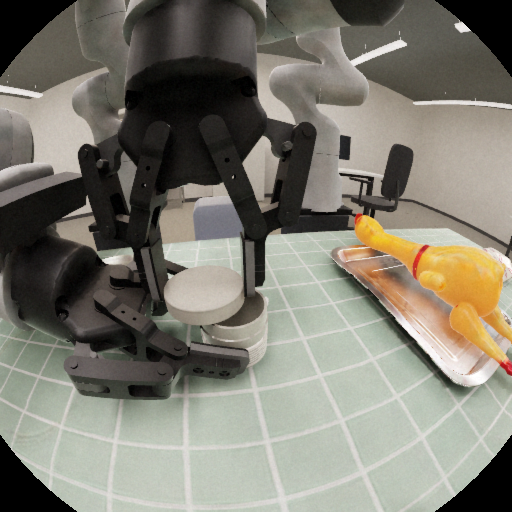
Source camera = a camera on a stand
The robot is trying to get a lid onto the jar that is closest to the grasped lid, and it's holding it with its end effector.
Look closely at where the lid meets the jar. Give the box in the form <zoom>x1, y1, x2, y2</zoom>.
<zoom>100, 210, 280, 390</zoom>
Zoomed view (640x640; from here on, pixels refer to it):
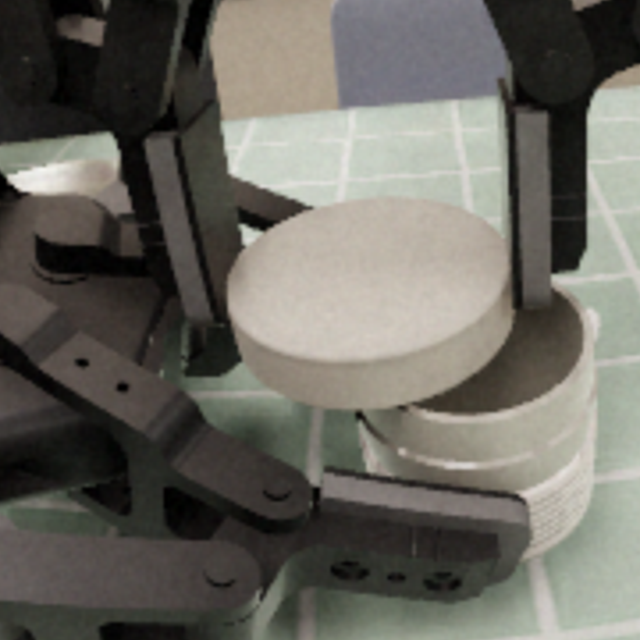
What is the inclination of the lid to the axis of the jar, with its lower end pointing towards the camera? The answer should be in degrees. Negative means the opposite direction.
1
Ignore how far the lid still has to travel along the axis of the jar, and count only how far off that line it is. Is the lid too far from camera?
Yes
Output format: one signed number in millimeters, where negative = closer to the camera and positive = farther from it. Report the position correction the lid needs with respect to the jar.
-6.4
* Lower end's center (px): (373, 314)
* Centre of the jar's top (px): (470, 332)
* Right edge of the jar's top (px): (591, 317)
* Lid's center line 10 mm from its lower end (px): (366, 270)
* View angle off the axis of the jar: 50°
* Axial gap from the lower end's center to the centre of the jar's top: 1.8 mm
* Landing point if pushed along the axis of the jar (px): (375, 321)
